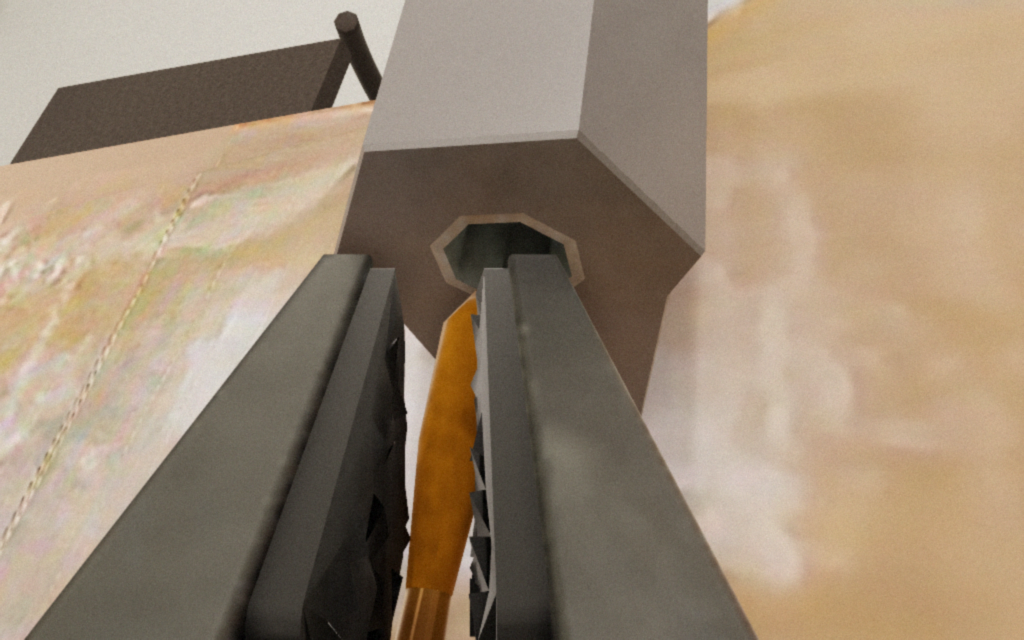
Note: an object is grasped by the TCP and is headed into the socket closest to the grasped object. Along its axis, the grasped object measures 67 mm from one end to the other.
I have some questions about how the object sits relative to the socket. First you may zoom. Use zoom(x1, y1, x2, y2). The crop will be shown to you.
zoom(270, 210, 690, 630)
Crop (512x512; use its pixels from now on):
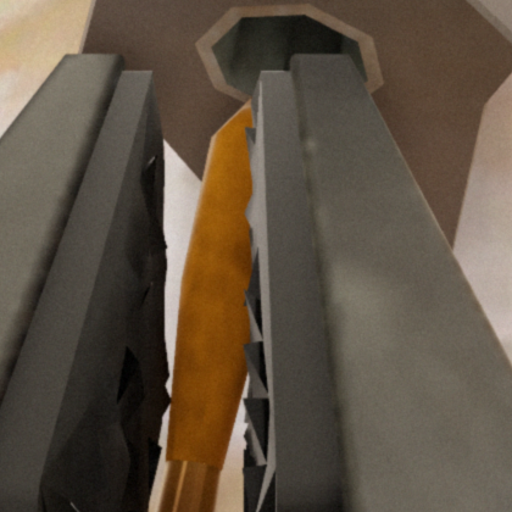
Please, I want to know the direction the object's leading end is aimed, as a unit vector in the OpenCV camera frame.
[0.14, -0.89, 0.44]
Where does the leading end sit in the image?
(259, 89)
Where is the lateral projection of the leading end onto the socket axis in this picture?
(289, 68)
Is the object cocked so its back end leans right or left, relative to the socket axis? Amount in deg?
0°
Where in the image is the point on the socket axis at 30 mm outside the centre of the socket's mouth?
(230, 435)
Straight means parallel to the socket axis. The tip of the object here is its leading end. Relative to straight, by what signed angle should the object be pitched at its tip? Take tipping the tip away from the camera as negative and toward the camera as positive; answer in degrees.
-7°
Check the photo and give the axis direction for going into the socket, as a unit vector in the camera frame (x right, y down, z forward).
[0.12, -0.83, 0.55]
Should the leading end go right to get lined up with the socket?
Yes
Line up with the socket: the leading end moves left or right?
Right
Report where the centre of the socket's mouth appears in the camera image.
(290, 64)
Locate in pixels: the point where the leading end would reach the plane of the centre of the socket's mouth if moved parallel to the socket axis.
(260, 85)
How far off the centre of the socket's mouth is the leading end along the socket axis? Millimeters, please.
0 mm
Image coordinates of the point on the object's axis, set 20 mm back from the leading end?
(217, 327)
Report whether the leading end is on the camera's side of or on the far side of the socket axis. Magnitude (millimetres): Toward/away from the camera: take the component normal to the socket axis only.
4 mm to the far side
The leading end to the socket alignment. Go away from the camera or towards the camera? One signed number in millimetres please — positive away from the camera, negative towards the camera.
-4
